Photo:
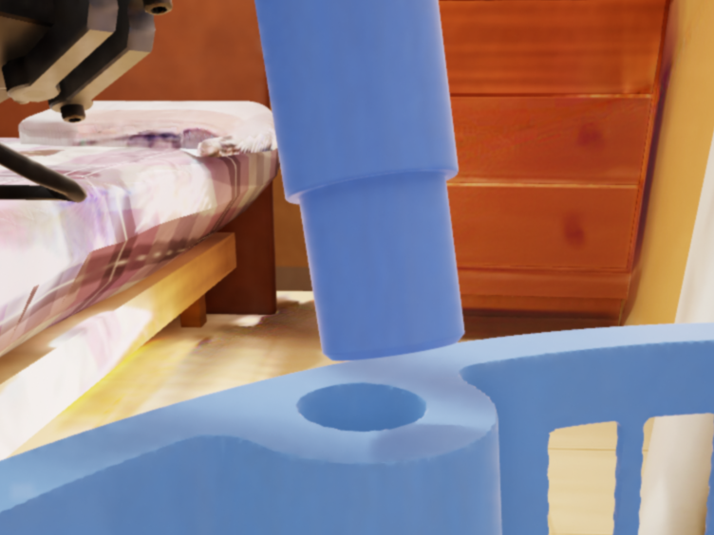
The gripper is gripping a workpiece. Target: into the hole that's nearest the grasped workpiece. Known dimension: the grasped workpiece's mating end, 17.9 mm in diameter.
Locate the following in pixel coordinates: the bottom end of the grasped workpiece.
[394, 350]

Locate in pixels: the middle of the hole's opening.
[362, 405]

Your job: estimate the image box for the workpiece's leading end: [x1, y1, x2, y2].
[324, 339, 465, 362]

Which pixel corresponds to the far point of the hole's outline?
[363, 383]

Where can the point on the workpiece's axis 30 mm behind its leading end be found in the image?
[359, 102]

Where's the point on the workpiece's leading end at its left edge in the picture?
[323, 360]

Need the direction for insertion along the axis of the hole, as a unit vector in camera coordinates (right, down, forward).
[0.00, 0.92, 0.39]

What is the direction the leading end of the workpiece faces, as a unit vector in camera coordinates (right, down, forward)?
[0.15, 0.98, 0.16]

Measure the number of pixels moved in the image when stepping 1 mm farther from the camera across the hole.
2.5

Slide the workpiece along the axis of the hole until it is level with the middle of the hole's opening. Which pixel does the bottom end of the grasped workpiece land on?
[391, 436]

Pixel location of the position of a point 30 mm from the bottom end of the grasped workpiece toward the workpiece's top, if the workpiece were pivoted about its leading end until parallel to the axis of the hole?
[401, 91]

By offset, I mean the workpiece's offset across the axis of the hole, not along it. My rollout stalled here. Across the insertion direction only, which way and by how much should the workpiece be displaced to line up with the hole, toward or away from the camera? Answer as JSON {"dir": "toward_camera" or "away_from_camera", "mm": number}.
{"dir": "away_from_camera", "mm": 11.1}

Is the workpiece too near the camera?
Yes

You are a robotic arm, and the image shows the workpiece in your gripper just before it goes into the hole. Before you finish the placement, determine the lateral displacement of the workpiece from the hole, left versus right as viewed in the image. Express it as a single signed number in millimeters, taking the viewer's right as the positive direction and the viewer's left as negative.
+4.2 mm

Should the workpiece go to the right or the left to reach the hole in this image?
The left

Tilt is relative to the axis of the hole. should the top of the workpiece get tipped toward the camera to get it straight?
yes

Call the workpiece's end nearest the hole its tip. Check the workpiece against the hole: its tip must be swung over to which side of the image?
Left

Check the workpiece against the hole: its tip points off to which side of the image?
Right

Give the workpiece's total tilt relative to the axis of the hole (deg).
16.1°
